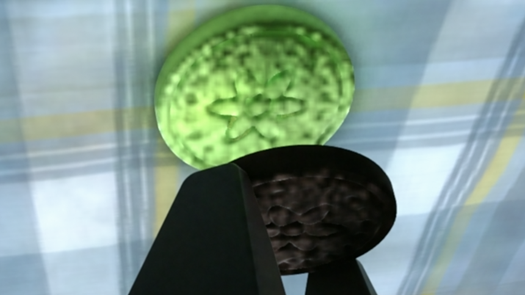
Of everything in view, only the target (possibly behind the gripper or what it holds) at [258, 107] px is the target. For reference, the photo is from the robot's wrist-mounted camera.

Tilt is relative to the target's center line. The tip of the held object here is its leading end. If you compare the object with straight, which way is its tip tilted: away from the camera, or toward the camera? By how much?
Toward the camera, 10.7 degrees

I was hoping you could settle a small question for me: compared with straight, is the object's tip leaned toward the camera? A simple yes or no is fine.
Yes
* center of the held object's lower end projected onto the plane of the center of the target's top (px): (262, 120)
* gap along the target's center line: 25.8 mm
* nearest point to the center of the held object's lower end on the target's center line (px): (286, 192)
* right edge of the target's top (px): (355, 74)

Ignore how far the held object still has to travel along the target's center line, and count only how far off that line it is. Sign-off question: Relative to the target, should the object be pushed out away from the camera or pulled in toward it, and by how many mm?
In toward the camera, 3.8 mm

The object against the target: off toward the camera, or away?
away
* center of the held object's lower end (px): (290, 204)
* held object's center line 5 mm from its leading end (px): (293, 226)
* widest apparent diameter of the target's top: 203 px
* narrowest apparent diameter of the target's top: 152 px

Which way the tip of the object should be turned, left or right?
It should be turned to the left.
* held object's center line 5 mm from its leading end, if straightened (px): (296, 222)
